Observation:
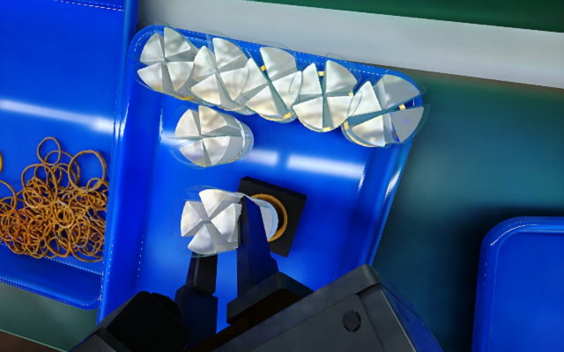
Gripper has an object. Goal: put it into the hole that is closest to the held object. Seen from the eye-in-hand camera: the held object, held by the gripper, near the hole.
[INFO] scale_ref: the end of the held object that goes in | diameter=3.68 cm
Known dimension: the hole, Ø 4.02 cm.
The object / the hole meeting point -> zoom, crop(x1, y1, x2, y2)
crop(160, 180, 310, 330)
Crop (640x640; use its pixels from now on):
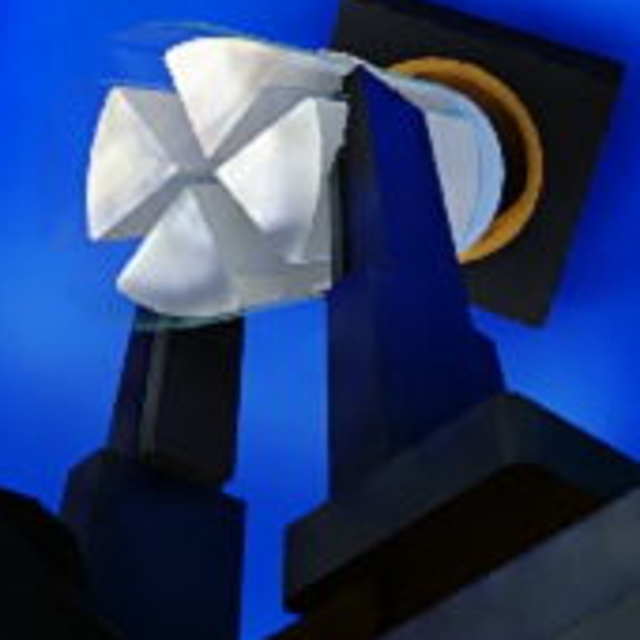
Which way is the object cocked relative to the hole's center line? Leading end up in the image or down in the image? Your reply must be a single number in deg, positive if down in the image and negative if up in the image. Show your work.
Leading end at (426, 173)
50 mm back along its center line: (274, 171)
If it were straight, that would be at (350, 277)
The difference has a component of 90.3 px up in the image
At about 6.0 px/mm, that's 90.3 / 6.0 = 15.0 mm
Its rear end leans asin(15.0 / 50) = 17° that way, so its leading end points down in the image
Answer: 17
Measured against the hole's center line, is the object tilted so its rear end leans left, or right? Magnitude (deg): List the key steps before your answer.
Leading end at (426, 173)
50 mm back along its center line: (274, 171)
If it were straight, that would be at (350, 277)
The difference has a component of 82.9 px left
At about 6.0 px/mm, that's 82.9 / 6.0 = 13.8 mm
Its rear end leans asin(13.8 / 50) = 16° that way, so its leading end points right
Answer: Left, 16 deg
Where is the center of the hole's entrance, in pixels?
(437, 162)
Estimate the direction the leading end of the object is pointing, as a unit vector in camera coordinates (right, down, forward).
[0.41, 0.19, 0.89]
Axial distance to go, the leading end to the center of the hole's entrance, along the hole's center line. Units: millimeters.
7.7 mm
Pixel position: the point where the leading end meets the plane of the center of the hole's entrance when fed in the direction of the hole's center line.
(435, 162)
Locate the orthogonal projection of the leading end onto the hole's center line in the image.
(428, 173)
